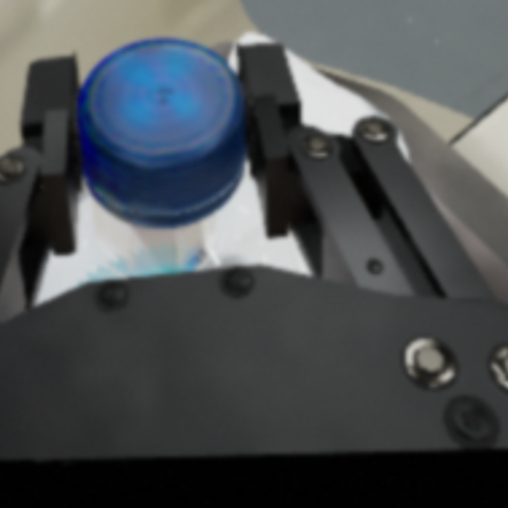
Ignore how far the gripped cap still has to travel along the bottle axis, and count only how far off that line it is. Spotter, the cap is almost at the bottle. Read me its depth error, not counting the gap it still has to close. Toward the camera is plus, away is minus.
+2 mm

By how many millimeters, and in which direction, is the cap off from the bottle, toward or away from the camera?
2 mm toward the camera

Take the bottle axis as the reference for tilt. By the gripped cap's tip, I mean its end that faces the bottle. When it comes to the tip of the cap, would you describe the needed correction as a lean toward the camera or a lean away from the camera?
Away

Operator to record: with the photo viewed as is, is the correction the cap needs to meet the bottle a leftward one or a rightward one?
Leftward

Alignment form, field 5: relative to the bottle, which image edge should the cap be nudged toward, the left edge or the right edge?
Left edge

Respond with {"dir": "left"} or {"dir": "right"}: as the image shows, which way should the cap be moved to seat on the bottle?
{"dir": "left"}
